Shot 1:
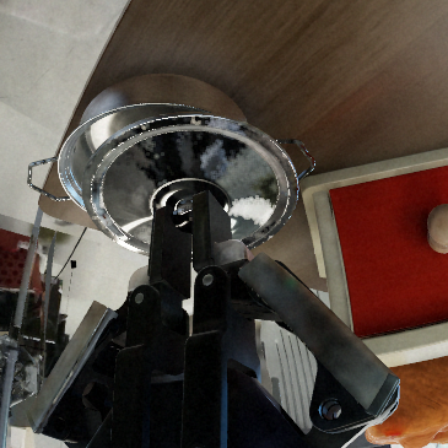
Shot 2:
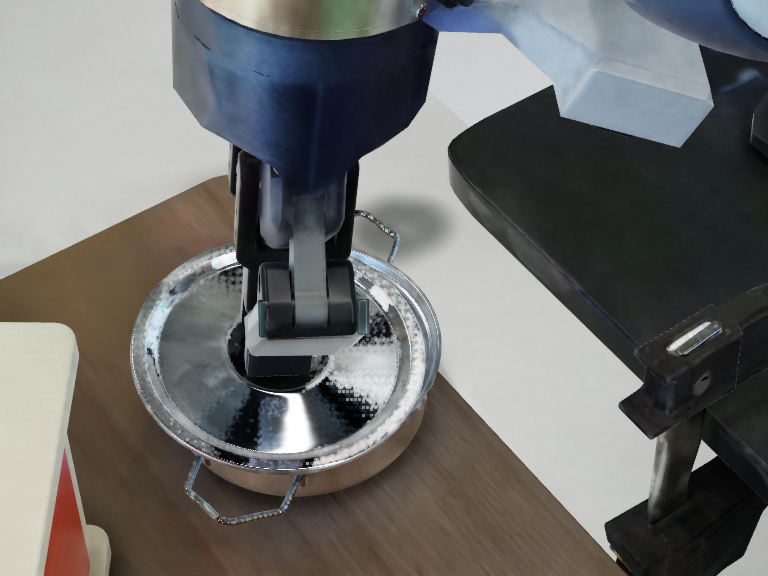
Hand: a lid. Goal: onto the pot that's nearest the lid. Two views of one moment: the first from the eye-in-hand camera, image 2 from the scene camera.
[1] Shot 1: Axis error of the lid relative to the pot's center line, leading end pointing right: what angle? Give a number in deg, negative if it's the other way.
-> 0
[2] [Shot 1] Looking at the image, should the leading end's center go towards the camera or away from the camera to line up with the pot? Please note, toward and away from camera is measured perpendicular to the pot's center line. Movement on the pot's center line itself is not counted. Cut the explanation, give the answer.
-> away
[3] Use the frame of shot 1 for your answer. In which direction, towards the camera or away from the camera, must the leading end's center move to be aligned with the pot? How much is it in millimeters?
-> 1 mm away
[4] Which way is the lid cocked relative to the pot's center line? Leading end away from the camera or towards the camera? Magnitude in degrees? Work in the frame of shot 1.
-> 7 degrees away
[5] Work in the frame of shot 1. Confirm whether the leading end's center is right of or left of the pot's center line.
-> right
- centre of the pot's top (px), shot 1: (161, 183)
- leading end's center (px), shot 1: (190, 200)
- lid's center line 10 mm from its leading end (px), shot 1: (190, 217)
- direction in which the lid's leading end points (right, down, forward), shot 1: [0.03, -0.79, 0.61]
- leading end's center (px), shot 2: (278, 355)
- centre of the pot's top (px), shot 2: (296, 345)
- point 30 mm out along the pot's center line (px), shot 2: (291, 285)
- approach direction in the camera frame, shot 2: [0.03, 0.68, 0.74]
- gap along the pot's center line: 10 mm
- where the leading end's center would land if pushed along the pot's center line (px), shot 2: (280, 374)
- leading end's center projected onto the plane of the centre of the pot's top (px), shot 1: (190, 183)
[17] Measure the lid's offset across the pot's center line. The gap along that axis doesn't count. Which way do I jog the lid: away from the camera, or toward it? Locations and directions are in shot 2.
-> away
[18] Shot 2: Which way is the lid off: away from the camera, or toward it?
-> toward
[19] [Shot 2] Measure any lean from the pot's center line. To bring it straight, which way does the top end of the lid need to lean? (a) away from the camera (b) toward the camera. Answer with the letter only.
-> a
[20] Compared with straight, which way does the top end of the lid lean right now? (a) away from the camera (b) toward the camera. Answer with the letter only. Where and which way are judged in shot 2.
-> b
